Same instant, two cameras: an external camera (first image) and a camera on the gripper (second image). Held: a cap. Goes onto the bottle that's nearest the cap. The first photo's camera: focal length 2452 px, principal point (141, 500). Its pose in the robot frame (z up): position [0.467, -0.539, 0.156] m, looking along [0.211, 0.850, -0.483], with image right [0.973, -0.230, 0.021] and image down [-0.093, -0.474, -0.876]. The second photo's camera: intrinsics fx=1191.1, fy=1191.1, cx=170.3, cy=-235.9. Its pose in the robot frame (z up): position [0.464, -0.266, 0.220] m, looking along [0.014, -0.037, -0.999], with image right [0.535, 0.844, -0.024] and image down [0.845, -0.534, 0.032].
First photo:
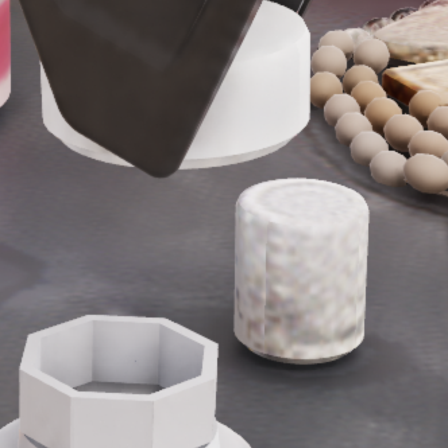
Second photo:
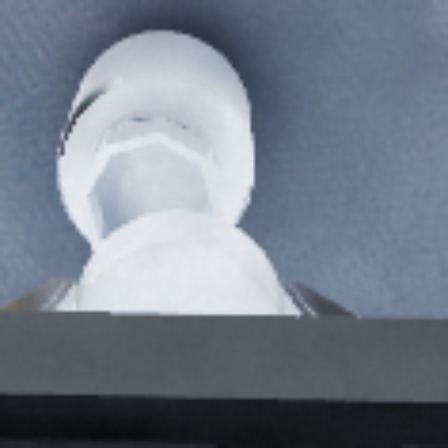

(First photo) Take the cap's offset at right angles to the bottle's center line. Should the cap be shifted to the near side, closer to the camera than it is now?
Yes
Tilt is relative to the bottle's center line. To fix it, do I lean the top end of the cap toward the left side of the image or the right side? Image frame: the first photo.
Right side
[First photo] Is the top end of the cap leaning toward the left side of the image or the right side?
Left side
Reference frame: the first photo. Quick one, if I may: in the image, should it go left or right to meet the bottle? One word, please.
left
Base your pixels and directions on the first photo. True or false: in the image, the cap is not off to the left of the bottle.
True
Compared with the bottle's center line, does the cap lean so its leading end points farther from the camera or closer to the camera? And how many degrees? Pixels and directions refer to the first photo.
closer, 1.0 deg
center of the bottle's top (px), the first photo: (120, 356)
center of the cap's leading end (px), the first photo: (176, 129)
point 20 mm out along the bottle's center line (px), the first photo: (123, 179)
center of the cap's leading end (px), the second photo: (179, 311)
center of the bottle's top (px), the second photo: (150, 204)
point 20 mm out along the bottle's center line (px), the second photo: (144, 265)
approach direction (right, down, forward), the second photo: [0.02, -0.03, 1.00]
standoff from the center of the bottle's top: 24 mm
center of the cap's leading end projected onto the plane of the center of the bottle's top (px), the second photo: (182, 231)
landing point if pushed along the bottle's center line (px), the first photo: (170, 344)
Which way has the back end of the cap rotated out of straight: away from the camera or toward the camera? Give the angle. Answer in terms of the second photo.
Toward the camera, 2.4°
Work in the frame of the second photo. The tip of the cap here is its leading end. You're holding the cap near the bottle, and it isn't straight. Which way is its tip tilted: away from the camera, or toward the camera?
away
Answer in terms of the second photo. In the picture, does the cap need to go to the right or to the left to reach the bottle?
It needs to go to the left.
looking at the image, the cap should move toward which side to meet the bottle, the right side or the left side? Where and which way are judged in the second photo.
the left side
